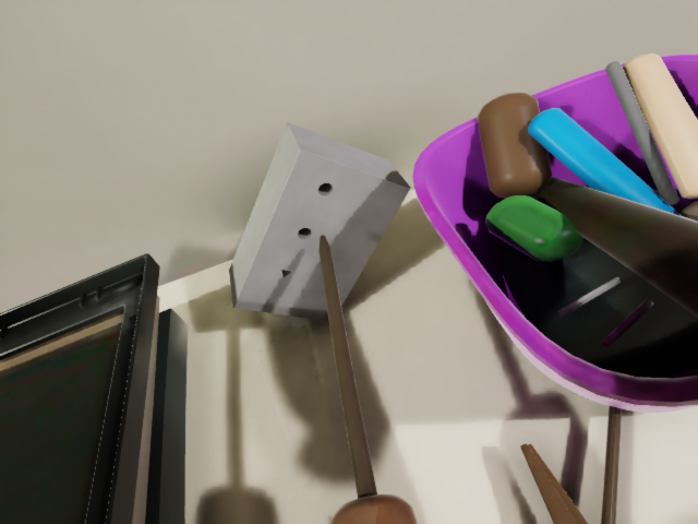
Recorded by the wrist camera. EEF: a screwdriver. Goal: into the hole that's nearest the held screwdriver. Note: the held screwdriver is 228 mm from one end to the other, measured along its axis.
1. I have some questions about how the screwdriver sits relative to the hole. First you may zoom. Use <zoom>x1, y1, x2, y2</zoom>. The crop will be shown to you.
<zoom>260, 200, 370, 310</zoom>
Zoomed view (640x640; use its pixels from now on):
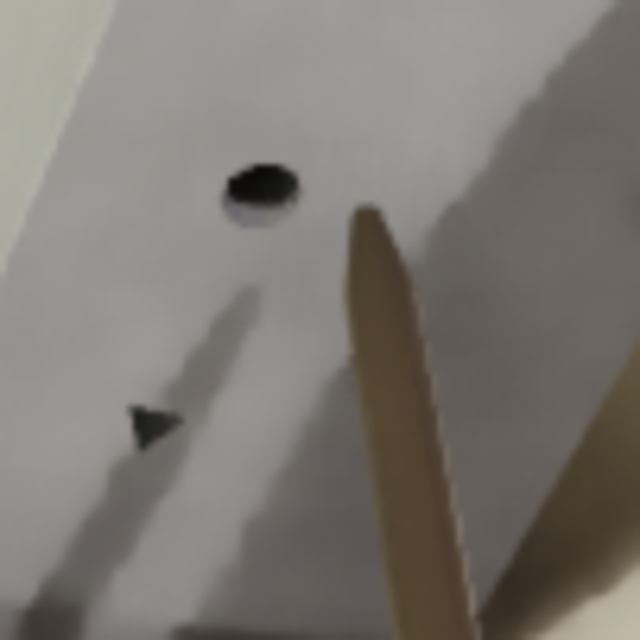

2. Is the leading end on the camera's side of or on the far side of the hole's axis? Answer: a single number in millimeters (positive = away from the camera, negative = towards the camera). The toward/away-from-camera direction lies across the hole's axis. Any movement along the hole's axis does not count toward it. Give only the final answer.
-3

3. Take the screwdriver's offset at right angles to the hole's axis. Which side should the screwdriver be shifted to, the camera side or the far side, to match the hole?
The far side, 3 mm.

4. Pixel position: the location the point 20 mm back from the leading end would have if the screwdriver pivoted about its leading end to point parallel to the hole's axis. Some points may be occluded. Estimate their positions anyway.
[433, 378]

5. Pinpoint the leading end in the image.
[366, 216]

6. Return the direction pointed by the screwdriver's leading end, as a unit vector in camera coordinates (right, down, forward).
[-0.16, -0.70, 0.69]

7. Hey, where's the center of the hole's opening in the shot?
[261, 196]

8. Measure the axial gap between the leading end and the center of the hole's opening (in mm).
11

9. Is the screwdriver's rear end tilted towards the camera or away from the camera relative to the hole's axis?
Away

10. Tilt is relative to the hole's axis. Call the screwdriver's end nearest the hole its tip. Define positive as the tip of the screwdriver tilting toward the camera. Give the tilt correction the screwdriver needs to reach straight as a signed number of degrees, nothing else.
-4.3

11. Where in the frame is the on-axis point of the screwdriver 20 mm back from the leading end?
[399, 406]

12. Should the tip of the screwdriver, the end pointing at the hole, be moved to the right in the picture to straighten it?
No

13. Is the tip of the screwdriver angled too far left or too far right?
Too far right

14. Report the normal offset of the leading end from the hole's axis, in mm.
7
